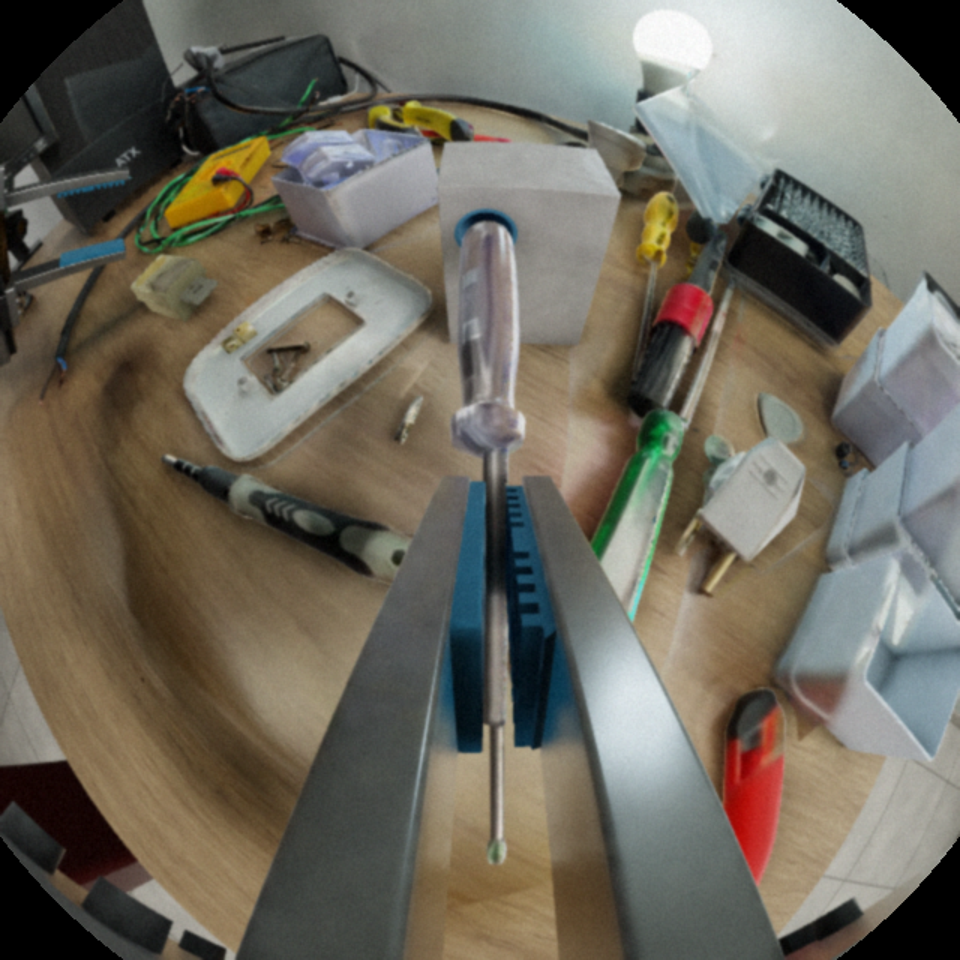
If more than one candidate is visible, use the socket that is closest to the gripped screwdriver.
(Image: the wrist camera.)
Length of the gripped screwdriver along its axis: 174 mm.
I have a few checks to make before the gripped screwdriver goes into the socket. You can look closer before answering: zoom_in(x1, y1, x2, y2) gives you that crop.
zoom_in(370, 180, 620, 430)
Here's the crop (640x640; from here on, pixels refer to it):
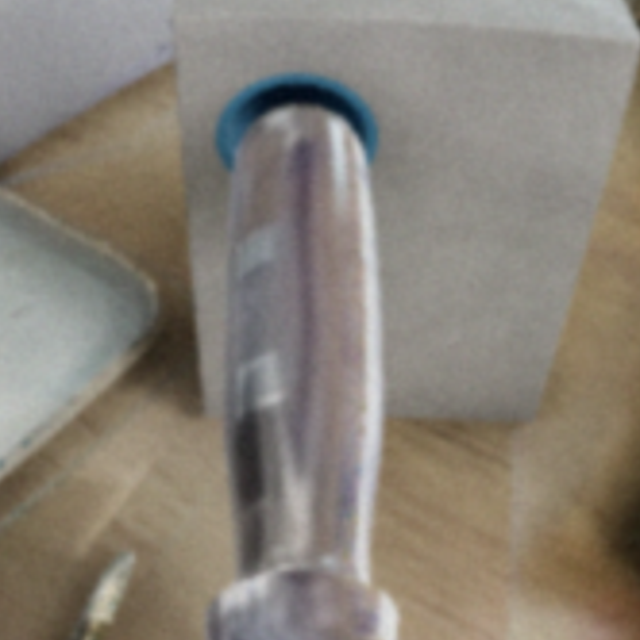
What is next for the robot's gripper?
Shift the gripped screwdriver 4 mm away from the viewer. Then guide it straight in.
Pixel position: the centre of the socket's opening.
(297, 139)
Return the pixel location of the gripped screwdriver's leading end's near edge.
(298, 98)
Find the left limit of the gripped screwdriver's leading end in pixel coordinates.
(243, 144)
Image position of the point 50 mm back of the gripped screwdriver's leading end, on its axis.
(303, 418)
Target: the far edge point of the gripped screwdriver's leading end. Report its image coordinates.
(300, 185)
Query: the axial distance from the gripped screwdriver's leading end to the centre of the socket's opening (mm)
7 mm
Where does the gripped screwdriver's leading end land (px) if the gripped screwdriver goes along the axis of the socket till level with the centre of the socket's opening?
(299, 115)
